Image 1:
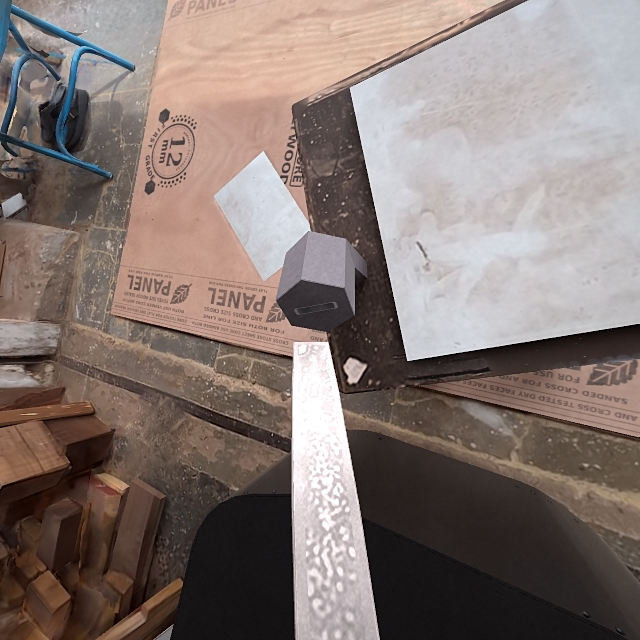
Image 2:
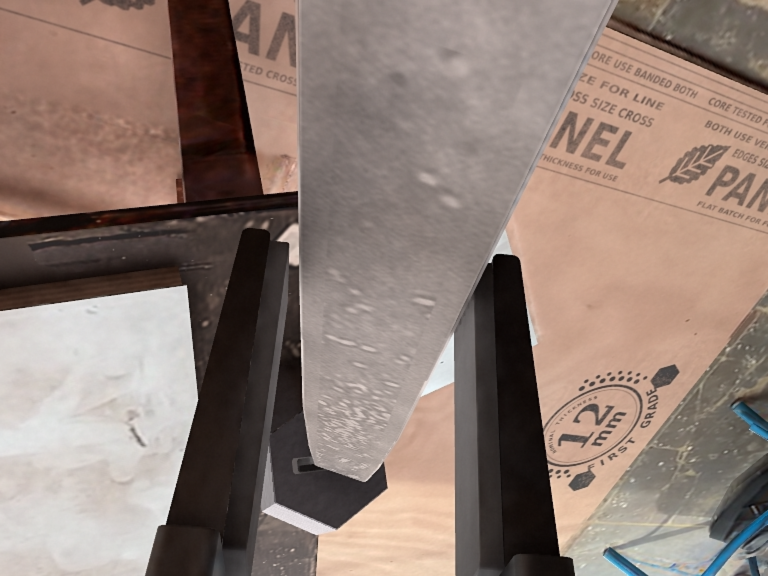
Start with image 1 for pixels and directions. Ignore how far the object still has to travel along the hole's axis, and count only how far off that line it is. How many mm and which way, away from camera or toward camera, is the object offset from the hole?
6.5 mm toward the camera.
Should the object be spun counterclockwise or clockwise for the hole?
Counterclockwise
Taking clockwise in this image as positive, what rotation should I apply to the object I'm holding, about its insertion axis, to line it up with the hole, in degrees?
-27.0°
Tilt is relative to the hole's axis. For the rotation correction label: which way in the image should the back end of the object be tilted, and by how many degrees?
Left, 9.6°
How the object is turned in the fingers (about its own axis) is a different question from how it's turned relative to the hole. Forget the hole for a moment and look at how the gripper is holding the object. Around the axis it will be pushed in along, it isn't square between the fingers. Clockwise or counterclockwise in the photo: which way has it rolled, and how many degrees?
clockwise, 14.1 degrees
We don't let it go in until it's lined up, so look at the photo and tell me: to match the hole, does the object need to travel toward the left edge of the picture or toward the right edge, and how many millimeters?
Toward the right edge, 0.6 mm
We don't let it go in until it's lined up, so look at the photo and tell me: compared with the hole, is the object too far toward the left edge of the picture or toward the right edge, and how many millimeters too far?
Toward the left edge, 0.6 mm
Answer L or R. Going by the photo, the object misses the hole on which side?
L
